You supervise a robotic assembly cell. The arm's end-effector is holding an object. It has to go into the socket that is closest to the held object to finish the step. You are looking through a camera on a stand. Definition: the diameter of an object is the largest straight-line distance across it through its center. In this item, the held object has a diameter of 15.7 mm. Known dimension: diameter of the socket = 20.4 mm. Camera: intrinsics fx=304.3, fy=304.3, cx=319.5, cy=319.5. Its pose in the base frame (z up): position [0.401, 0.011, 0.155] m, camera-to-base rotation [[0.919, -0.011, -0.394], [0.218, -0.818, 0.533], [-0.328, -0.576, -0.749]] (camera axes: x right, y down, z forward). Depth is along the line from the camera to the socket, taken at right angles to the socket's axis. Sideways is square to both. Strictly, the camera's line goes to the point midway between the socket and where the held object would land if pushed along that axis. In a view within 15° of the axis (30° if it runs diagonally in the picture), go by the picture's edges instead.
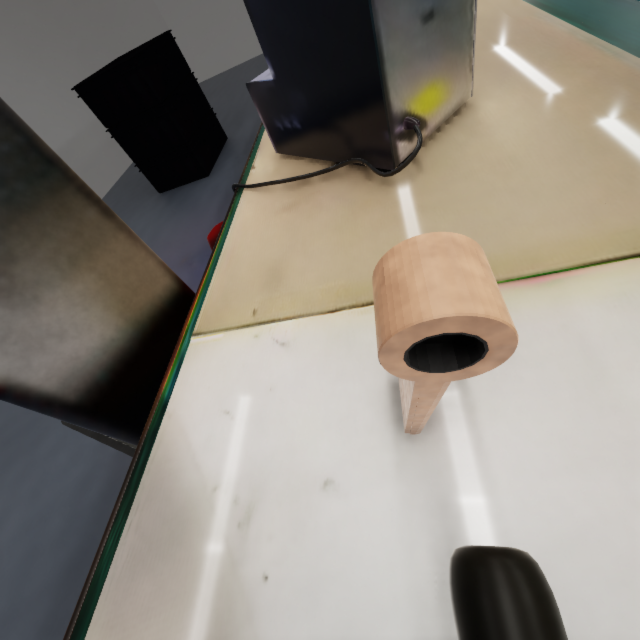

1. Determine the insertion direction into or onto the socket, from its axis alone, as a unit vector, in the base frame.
[-0.18, 0.98, 0.00]

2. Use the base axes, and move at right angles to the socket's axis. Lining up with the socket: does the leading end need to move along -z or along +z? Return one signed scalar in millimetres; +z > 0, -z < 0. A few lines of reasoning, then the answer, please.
Move right ≈ -0.2 mm, along [0.98, 0.18, 0.08]
Move to the far side ≈ 6.7 mm, along [0.08, 0.01, -1.00]
z: -0.2 × 0.08 + 6.7 × -1.0 = -6.7 mm
Answer: -6.7

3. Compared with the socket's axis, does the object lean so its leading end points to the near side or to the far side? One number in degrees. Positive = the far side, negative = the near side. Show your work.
If it were straight, the object would be seen about 89° from end-on
It's seen about 87° from end-on
Its back end leans 89 - 87 = 2° to the near side, so its leading end points to the far side
Answer: 2

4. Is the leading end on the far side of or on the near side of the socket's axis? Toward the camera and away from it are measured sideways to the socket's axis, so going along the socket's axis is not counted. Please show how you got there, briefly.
Leading end at [489, 547], socket at [444, 354]
Gap along the axis ≈ 43.4 mm
Pushed straight in, it lands at [442, 342]
Its miss has a component of 12.4 px to the near side
Scale that way ≈ 1.85 px/mm
Offset = 12.4 / 1.85 = 6.7 mm
Answer: near side

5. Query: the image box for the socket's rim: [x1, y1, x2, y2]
[406, 334, 485, 371]

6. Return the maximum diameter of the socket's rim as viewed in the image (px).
79

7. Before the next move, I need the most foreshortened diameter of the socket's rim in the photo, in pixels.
36

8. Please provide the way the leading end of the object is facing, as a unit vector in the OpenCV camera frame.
[0.06, -0.78, 0.62]
